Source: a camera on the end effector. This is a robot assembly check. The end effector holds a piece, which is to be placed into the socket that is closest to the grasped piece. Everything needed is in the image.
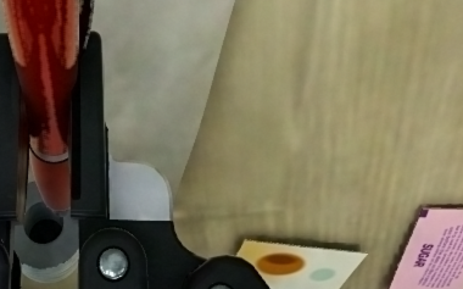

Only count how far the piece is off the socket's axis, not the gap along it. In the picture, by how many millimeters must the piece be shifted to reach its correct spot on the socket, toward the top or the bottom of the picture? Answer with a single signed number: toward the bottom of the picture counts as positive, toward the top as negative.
+1 mm
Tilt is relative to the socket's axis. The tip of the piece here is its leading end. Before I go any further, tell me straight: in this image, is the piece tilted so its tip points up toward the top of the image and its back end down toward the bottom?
No
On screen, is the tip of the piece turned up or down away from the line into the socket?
down
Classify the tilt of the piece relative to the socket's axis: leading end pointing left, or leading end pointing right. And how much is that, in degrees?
1 deg right
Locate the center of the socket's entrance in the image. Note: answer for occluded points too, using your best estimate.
(43, 222)
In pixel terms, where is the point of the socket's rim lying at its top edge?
(44, 201)
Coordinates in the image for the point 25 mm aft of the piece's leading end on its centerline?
(58, 180)
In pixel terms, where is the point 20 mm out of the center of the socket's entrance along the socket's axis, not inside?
(40, 208)
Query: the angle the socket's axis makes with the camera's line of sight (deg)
11
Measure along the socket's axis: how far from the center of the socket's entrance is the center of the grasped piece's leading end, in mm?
Hard to tell from nearly end-on: probably 7 to 28 mm. A look from the side would help.
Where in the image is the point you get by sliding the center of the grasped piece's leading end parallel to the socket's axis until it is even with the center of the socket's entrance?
(62, 218)
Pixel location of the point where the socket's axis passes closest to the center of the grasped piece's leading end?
(41, 214)
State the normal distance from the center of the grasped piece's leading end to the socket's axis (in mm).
6
